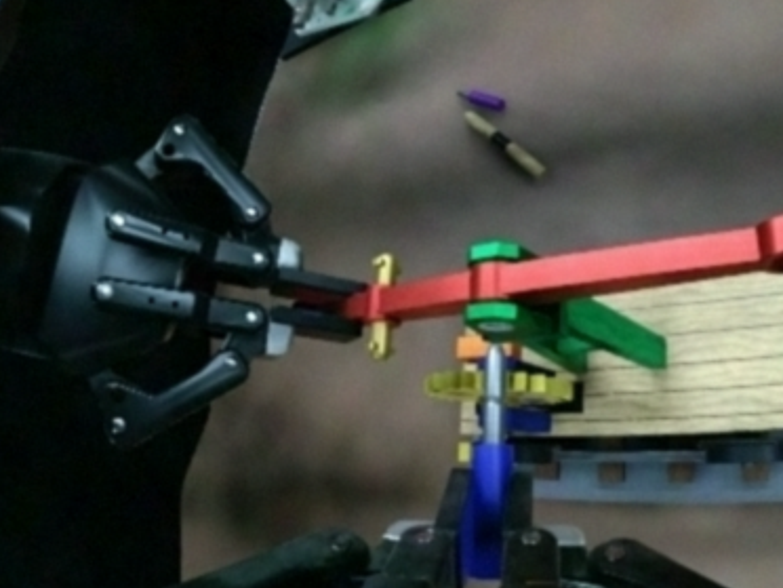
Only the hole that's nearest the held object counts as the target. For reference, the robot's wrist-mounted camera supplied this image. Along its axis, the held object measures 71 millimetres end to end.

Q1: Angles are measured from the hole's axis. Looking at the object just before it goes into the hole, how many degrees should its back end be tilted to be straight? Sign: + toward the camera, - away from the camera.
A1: -5°
